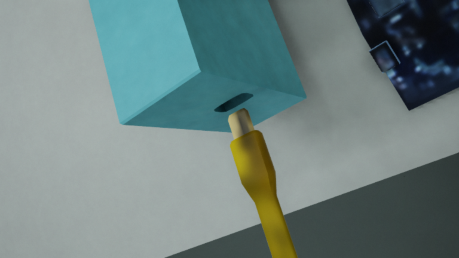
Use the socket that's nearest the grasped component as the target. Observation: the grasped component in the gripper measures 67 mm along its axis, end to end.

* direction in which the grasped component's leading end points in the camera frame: [-0.29, -0.91, 0.28]
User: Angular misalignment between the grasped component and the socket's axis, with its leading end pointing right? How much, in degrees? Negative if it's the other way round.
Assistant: +1
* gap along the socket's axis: 4.5 mm
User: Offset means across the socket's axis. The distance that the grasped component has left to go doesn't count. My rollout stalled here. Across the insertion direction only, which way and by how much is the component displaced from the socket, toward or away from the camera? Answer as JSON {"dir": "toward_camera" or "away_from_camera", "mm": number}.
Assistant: {"dir": "toward_camera", "mm": 4.8}
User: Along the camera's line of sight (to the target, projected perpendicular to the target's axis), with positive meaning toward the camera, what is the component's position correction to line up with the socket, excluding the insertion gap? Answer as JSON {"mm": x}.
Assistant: {"mm": -4.8}
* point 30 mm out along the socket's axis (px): (268, 205)
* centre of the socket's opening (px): (233, 102)
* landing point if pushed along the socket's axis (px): (231, 97)
